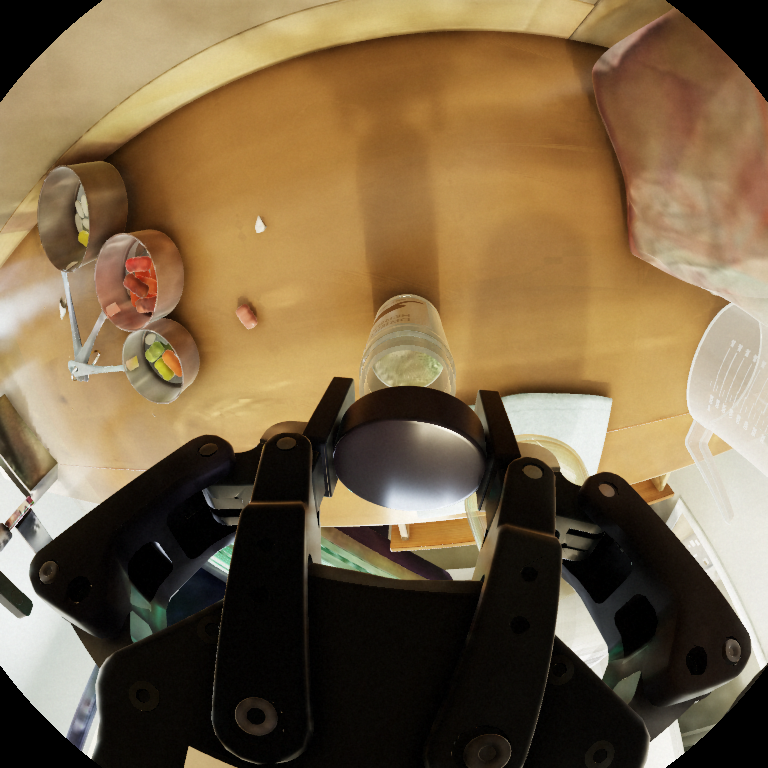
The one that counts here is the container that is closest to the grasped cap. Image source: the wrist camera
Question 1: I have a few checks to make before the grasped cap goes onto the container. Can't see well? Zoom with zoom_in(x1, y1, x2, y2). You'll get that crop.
zoom_in(280, 330, 540, 590)
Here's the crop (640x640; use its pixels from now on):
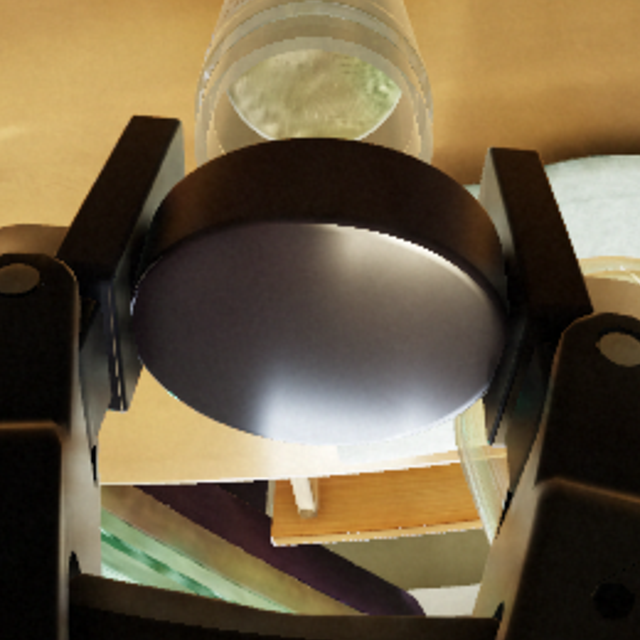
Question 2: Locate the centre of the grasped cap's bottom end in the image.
(323, 275)
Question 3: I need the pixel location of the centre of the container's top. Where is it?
(313, 149)
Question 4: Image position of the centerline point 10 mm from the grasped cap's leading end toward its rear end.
(317, 340)
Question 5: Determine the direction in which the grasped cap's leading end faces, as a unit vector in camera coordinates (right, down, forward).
[0.13, -0.62, 0.77]
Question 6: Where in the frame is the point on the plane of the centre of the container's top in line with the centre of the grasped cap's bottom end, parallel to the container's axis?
(322, 143)
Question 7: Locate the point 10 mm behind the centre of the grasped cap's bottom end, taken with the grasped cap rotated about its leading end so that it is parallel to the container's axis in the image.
(323, 328)
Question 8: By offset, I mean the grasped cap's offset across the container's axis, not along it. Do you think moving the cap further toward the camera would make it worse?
Yes
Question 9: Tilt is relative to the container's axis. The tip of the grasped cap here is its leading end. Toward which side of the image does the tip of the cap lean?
Right
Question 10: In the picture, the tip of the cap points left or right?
right
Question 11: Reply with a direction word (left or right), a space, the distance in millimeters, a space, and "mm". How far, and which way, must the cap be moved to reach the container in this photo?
left 1.5 mm
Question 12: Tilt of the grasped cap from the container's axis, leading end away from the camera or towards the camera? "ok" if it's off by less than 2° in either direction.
towards
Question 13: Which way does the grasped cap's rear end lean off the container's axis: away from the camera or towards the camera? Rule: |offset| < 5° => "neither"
away
